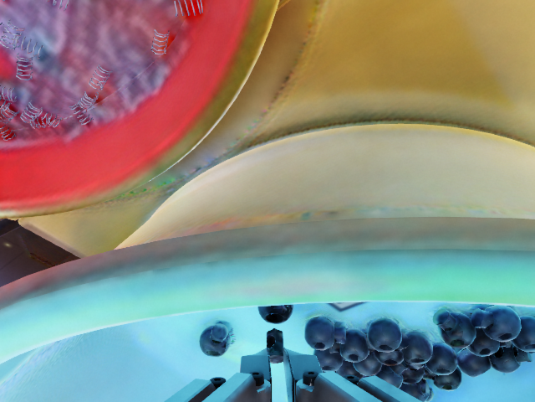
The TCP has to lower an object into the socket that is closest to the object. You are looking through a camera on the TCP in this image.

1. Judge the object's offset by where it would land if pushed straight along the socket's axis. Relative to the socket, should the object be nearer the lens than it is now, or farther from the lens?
Nearer
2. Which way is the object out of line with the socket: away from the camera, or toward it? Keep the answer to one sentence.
It is out of line away from the camera.
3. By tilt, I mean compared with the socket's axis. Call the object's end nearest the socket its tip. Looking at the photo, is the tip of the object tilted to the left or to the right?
To the left.
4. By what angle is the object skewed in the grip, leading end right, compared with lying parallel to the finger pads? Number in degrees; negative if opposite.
0.0
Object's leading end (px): (274, 329)
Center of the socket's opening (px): (274, 318)
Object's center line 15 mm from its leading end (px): (275, 358)
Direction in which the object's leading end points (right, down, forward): [-0.02, -0.73, 0.68]
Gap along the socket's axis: 0.32 cm
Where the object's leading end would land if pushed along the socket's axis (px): (274, 323)
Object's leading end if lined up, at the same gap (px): (274, 324)
